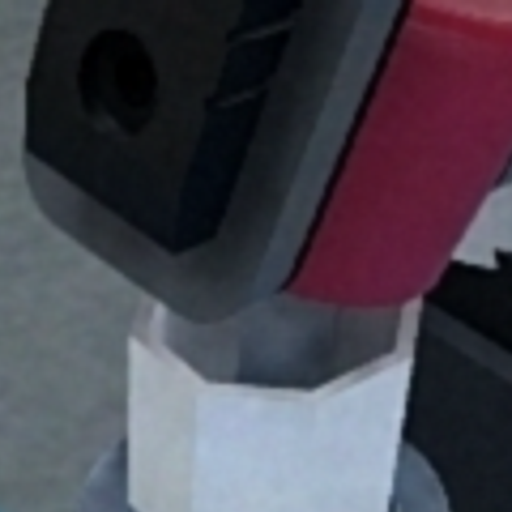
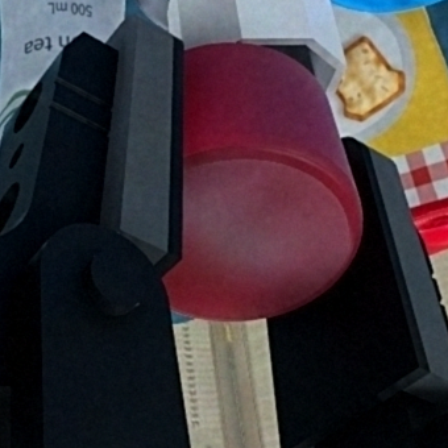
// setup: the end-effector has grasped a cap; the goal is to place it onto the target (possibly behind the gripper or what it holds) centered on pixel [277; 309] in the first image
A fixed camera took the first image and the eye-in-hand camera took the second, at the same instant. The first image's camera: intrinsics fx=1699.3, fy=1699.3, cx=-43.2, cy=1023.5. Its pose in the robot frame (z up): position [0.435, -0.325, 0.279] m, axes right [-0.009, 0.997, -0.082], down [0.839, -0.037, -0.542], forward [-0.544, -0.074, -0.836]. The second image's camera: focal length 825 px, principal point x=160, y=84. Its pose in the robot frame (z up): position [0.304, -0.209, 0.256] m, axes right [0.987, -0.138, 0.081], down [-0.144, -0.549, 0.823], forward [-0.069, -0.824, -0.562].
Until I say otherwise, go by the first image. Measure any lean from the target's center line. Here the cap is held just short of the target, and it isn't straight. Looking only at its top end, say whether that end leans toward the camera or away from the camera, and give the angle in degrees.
Away from the camera, 4°
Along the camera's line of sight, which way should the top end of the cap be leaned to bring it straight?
Toward the camera
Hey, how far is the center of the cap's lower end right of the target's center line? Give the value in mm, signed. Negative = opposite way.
-0.6
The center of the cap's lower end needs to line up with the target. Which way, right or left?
right
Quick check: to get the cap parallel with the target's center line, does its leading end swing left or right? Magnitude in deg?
21° right
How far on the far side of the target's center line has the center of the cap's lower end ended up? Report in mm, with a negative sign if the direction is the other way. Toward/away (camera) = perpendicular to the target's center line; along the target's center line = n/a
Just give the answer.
6.0
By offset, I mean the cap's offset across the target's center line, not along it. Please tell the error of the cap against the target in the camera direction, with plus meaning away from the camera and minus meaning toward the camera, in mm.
+6.0 mm
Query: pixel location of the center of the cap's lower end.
x=279, y=186
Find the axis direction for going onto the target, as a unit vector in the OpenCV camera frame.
[0.08, 0.54, 0.84]
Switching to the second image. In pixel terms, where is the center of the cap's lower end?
x=224, y=134
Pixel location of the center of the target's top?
x=260, y=87
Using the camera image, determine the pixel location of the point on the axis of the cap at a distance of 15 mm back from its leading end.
x=233, y=210
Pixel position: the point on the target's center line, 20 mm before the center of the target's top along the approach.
x=284, y=216
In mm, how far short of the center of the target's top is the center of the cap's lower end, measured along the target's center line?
6.9 mm
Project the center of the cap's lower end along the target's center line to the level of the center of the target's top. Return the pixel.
x=218, y=92
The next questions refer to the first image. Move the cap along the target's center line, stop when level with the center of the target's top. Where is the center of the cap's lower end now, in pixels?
x=272, y=265
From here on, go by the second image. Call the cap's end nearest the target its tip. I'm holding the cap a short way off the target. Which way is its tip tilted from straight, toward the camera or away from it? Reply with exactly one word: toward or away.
away
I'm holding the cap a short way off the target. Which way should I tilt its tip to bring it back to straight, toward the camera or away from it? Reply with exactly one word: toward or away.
toward
